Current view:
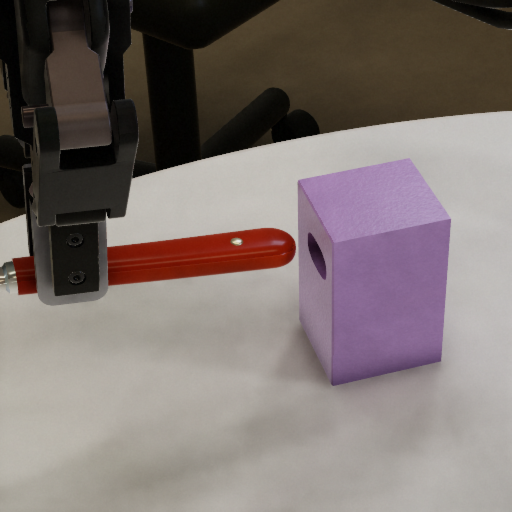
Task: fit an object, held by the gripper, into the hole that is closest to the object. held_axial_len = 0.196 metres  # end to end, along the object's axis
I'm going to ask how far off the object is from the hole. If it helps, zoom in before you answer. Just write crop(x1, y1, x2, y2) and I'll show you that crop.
crop(50, 70, 360, 380)
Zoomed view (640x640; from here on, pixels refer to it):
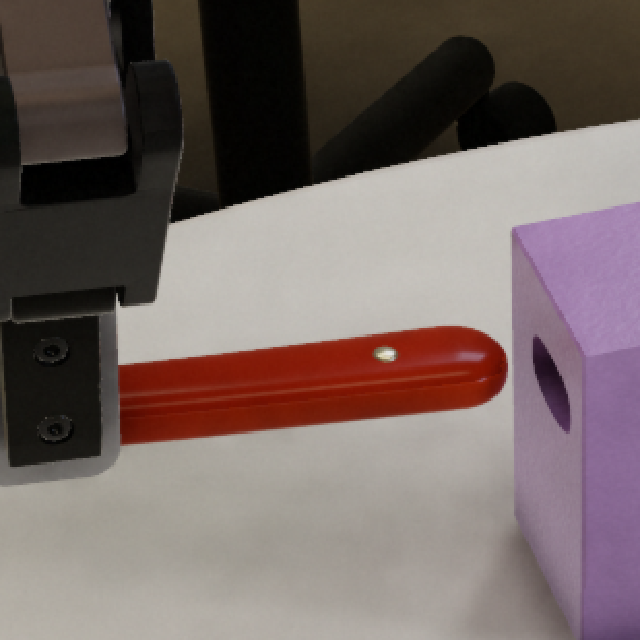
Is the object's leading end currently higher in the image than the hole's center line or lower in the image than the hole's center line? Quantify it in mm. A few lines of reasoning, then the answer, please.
Leading end at (505, 360), hole at (550, 383)
Gap along the axis ≈ 7.1 mm
Pushed straight in, it lands at (547, 351)
Its miss has a component of 32.1 px up in the image
Scale that way ≈ 6.24 px/mm
Offset = 32.1 / 6.24 = 5.1 mm
So: Higher, 5.1 mm
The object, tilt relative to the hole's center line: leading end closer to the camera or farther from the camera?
Farther
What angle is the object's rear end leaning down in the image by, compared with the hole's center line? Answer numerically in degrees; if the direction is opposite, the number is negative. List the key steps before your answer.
Leading end at (505, 360)
50 mm back along its center line: (198, 404)
If it were straight, that would be at (199, 423)
The difference has a component of 18.7 px up in the image
At about 6.43 px/mm, that's 18.7 / 6.43 = 2.9 mm
Its rear end leans asin(2.9 / 50) = 3° that way, so its leading end points down in the image
So: -3
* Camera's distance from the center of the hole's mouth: 46.8 cm
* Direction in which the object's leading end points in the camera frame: [0.96, -0.14, 0.24]
